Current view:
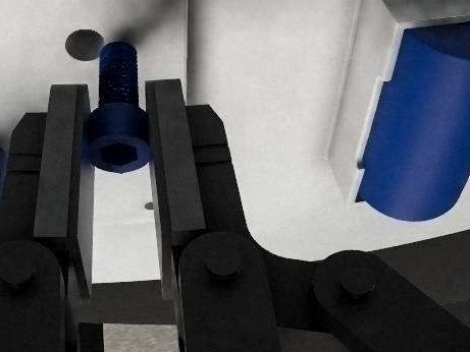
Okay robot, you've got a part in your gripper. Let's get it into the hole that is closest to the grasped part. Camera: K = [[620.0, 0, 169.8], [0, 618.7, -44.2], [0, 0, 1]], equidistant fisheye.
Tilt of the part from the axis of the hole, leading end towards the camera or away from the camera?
Towards

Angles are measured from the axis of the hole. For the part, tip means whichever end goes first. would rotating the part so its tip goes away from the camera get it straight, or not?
yes

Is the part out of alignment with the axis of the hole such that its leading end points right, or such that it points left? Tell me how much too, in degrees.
1 degree right

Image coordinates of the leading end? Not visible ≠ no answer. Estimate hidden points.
[118, 53]

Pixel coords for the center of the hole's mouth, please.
[85, 45]

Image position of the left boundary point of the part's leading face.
[99, 52]

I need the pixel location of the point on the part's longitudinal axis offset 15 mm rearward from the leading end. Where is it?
[118, 103]

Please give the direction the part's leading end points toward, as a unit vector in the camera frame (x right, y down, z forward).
[-0.07, -0.57, 0.82]

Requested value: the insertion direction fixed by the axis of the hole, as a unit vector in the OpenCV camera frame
[-0.10, -0.50, 0.86]

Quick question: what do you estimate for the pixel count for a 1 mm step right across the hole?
4.4

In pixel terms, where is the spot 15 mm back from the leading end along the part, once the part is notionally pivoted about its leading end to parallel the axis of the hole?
[120, 99]

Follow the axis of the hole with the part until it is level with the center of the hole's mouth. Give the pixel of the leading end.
[117, 44]

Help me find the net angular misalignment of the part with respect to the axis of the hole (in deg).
5
